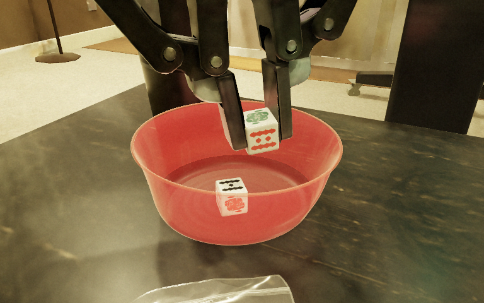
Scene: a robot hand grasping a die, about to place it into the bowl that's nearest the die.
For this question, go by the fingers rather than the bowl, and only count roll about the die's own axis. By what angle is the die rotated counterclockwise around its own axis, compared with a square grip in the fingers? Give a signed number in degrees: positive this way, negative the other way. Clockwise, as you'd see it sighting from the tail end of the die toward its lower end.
-1
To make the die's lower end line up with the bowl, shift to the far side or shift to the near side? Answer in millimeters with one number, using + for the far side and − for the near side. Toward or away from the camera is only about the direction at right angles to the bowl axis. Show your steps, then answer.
Lower end at [259, 144], bowl at [237, 135]
Gap along the axis ≈ 7.8 mm
Pushed straight in, it lands at [258, 157]
Its miss has a component of 21.6 px to the near side
Scale that way ≈ 0.83 px/mm
Offset = 21.6 / 0.83 = 26.0 mm
Answer: 26.0
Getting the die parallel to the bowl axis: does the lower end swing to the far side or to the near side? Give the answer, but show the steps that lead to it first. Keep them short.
If it were straight, the die would be seen about 63° from end-on
It's seen about 55° from end-on
Its tail end leans 63 - 55 = 8° to the near side, so its lower end points to the far side
Answer: near side
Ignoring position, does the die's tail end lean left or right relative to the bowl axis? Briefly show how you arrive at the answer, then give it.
Lower end at [259, 144]
10 mm back along its center line: [258, 127]
If it were straight, that would be at [260, 126]
The difference has a component of 2.0 px left
At about 2.04 px/mm, that's 2.0 / 2.04 = 1.0 mm
Its tail end leans asin(1.0 / 10) = 6° that way, so its lower end points right
Answer: left
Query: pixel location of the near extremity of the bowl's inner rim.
[232, 193]
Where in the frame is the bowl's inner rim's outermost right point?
[338, 138]
